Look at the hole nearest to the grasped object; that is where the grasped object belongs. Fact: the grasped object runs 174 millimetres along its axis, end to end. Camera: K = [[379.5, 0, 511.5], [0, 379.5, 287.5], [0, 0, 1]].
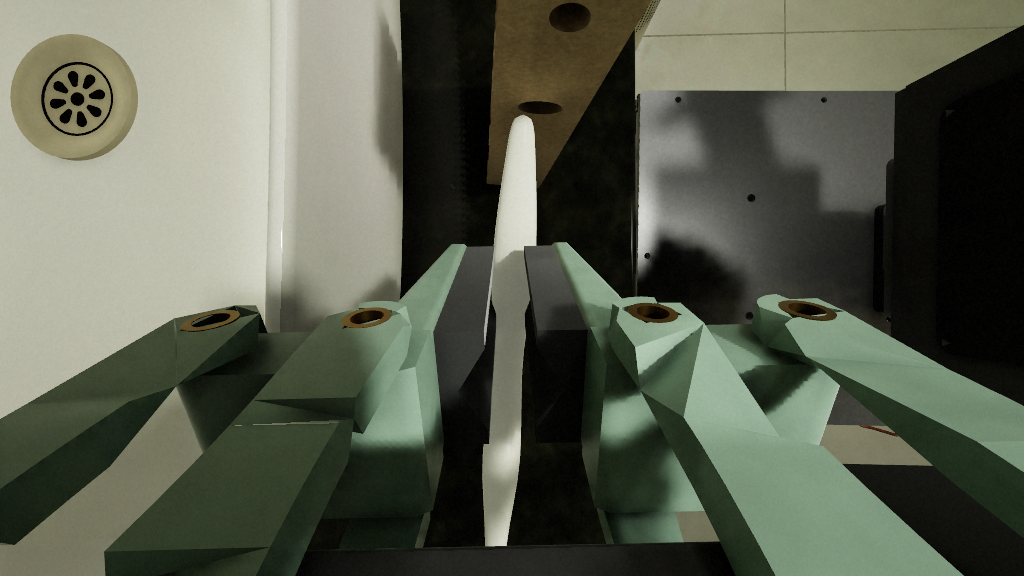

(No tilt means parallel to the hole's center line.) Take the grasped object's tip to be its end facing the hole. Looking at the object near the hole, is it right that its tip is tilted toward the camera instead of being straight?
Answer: No
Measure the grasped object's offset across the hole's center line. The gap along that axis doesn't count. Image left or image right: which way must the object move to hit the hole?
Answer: Image right
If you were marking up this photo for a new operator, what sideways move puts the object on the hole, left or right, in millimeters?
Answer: Right, 5.1 mm
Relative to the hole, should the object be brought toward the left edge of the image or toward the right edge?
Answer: It should be brought toward the right edge.
